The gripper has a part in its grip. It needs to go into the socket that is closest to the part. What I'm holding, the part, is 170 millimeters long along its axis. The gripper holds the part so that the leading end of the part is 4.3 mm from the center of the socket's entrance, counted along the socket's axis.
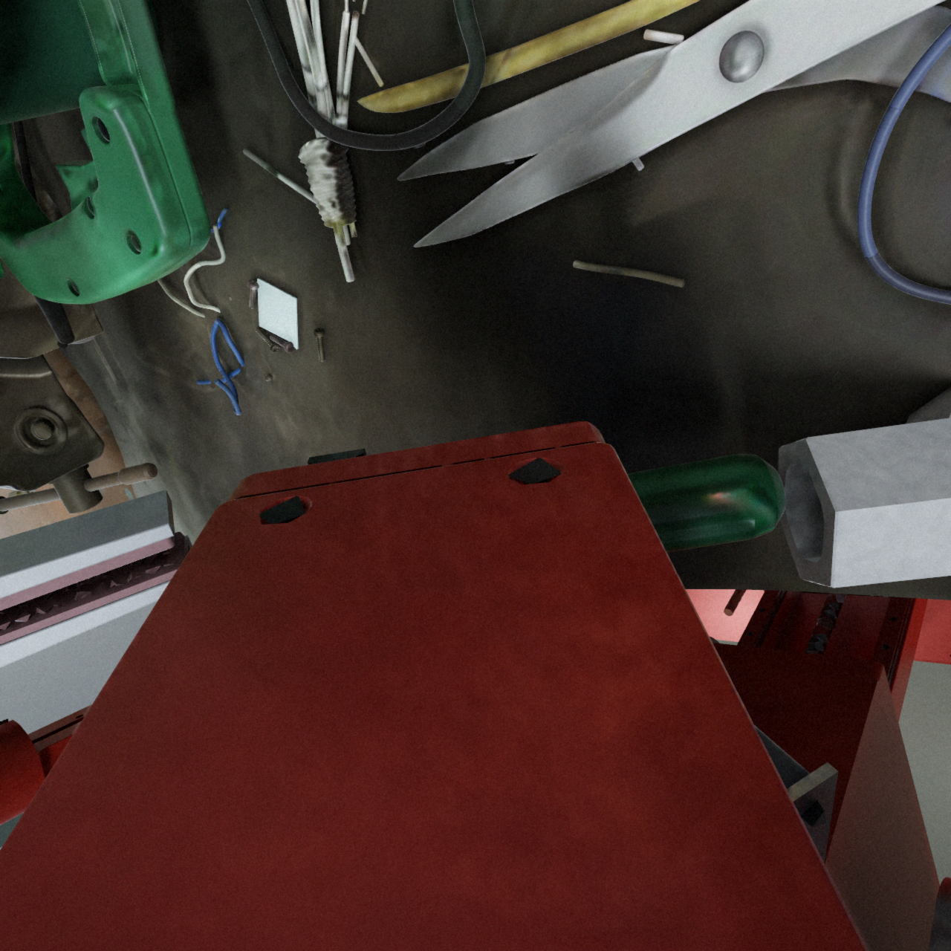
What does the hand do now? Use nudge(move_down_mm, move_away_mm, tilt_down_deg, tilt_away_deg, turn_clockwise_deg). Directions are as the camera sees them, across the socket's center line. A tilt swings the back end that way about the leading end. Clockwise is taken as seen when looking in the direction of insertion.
nudge(7.4, -4.3, -2, 4, 0)
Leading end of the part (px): (778, 490)
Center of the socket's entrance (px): (802, 512)
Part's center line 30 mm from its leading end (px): (679, 506)
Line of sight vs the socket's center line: 71.6 deg
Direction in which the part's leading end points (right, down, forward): [0.98, -0.17, -0.07]
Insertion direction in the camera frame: [0.98, -0.13, -0.13]
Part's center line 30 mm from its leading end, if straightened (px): (677, 503)
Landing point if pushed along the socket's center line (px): (793, 488)
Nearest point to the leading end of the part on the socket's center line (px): (787, 514)
